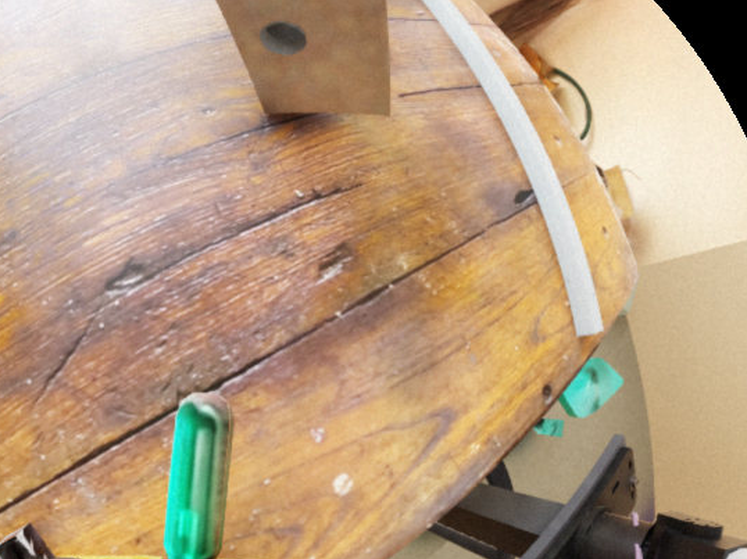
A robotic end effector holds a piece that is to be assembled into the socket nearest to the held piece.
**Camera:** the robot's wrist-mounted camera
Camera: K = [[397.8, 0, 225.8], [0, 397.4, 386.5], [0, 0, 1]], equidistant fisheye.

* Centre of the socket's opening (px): (282, 38)
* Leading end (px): (207, 394)
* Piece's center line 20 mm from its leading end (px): (201, 456)
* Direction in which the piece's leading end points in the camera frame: [0.10, -0.98, 0.17]
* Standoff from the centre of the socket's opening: 16.1 cm
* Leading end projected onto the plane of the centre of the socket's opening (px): (280, 48)
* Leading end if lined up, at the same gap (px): (208, 393)
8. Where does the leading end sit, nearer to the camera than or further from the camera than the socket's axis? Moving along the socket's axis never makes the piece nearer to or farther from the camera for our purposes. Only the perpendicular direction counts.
Further
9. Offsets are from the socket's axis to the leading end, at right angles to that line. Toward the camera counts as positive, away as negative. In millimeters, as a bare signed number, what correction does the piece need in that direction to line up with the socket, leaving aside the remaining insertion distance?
7
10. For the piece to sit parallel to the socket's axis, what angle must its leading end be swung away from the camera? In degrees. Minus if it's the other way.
-7
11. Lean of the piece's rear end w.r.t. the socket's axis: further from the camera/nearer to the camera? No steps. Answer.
Nearer
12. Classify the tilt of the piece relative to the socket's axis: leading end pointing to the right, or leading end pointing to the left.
Left
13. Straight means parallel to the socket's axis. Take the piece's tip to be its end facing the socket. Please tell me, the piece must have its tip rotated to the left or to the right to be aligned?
To the right.
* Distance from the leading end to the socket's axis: 0.7 cm
